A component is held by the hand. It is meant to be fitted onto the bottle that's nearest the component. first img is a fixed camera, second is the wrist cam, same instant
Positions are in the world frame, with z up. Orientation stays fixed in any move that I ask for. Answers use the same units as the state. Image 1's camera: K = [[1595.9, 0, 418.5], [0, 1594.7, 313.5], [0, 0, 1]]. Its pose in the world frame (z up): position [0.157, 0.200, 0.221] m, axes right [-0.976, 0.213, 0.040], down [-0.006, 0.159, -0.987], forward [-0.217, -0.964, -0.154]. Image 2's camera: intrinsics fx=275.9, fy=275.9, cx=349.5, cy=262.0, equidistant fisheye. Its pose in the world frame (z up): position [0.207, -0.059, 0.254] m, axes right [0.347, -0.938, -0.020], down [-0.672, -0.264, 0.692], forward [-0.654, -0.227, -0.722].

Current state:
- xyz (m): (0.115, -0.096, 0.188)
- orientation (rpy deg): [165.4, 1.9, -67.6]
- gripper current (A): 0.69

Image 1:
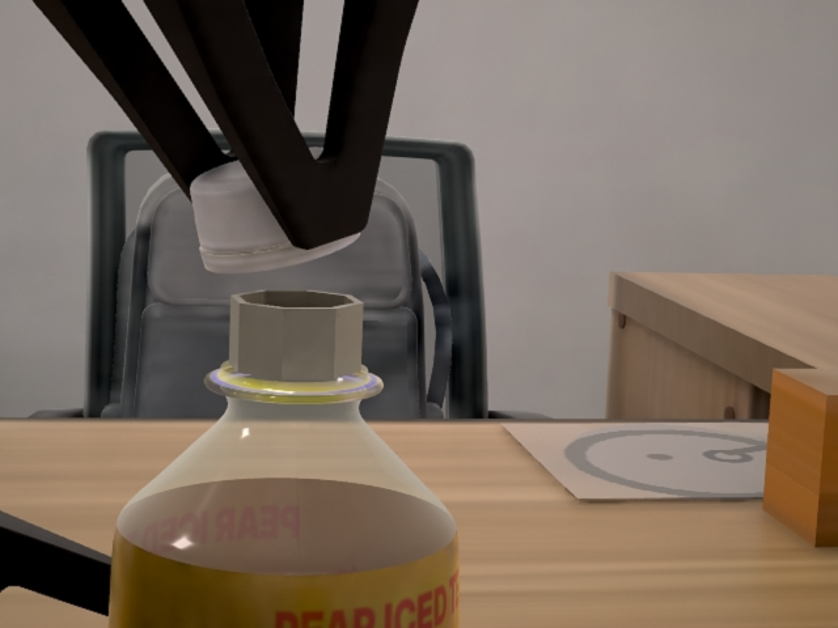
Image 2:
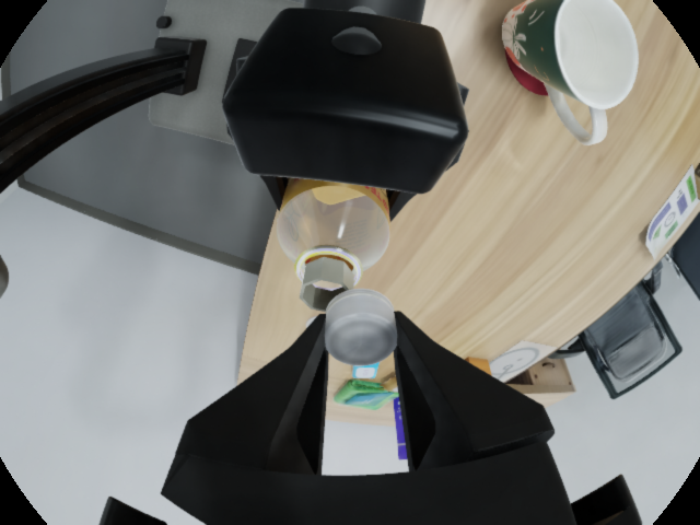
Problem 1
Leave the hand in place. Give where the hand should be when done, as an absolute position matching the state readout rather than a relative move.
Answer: (0.115, -0.096, 0.188)
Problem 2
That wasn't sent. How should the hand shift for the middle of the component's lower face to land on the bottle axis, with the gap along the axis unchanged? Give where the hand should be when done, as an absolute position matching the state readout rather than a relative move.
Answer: (0.114, -0.080, 0.188)
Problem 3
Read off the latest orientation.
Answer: [165.4, 1.9, -67.6]
